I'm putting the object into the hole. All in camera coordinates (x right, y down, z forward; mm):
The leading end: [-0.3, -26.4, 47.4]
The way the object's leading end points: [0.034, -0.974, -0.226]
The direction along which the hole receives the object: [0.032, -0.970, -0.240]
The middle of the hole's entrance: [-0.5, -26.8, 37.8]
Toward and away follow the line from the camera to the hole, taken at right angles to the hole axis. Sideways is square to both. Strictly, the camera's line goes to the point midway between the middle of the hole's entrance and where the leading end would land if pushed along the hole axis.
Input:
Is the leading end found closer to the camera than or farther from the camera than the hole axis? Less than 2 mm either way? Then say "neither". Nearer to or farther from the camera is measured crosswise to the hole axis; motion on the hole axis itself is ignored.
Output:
Farther
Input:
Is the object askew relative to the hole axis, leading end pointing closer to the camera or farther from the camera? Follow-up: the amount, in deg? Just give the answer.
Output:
Farther, 1 degree
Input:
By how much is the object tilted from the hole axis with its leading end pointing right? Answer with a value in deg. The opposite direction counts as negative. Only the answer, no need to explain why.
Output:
0
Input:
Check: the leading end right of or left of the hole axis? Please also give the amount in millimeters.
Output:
Right, 0.4 mm
